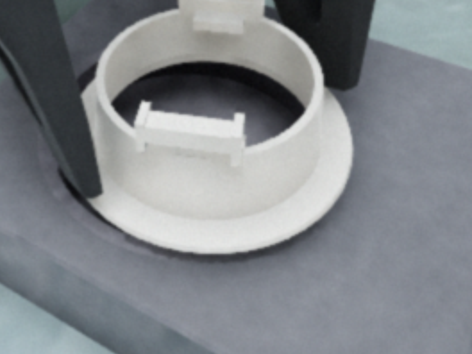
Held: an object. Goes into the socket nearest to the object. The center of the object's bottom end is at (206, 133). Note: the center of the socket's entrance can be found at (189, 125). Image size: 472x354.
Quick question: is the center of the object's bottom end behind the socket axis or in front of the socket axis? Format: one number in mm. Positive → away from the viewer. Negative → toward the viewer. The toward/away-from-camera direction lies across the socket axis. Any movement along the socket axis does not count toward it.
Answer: -5.0
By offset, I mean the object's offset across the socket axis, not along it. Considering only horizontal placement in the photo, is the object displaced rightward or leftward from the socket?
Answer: It's displaced rightward.
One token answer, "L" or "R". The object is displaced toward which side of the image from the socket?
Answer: R
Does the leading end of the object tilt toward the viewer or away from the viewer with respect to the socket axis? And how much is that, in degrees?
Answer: Toward, 1°
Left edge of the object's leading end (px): (68, 128)
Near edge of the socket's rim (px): (183, 247)
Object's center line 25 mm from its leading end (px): (208, 46)
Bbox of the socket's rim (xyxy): [50, 37, 333, 247]
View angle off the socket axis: 43°
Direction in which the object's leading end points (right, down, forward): [0.05, 0.77, 0.64]
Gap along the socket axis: 3.0 mm
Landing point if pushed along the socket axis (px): (205, 142)
